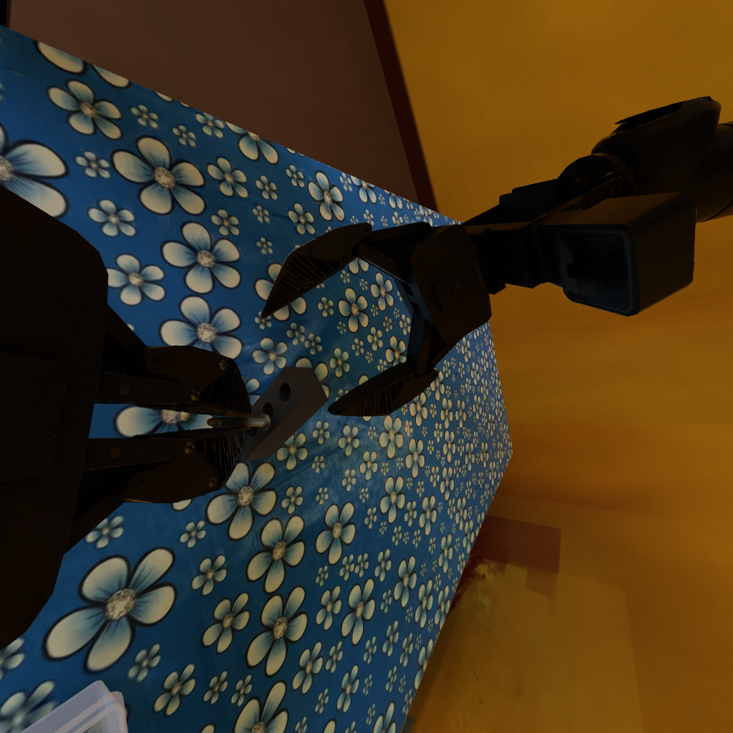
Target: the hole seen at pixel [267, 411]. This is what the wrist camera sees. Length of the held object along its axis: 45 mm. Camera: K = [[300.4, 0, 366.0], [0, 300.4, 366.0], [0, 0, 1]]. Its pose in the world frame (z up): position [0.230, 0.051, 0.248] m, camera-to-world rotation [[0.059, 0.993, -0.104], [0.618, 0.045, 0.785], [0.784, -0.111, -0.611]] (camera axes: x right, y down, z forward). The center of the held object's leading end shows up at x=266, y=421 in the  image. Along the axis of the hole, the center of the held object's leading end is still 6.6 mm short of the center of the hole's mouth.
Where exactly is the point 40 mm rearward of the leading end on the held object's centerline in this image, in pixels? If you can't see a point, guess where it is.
x=216, y=422

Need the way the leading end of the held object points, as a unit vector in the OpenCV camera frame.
[0.42, 0.16, 0.89]

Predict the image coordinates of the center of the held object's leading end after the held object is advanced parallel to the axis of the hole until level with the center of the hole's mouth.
x=274, y=421

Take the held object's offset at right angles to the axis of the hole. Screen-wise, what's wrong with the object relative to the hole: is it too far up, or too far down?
It's too far down on the screen.

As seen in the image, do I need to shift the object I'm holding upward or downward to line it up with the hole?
upward

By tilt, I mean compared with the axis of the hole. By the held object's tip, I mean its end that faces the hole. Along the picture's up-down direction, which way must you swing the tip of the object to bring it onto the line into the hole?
Upward

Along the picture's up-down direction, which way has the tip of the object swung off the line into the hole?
Downward

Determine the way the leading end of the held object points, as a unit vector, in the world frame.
[0.09, 0.97, -0.23]

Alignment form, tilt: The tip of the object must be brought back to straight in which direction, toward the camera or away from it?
The tip must be brought back 13.8° toward the camera.

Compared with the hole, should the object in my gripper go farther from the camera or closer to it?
It should go farther from the camera.

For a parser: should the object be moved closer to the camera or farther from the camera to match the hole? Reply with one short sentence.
It should be moved farther from the camera.

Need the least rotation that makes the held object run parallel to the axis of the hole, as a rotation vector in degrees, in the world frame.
[14, 0, 6]
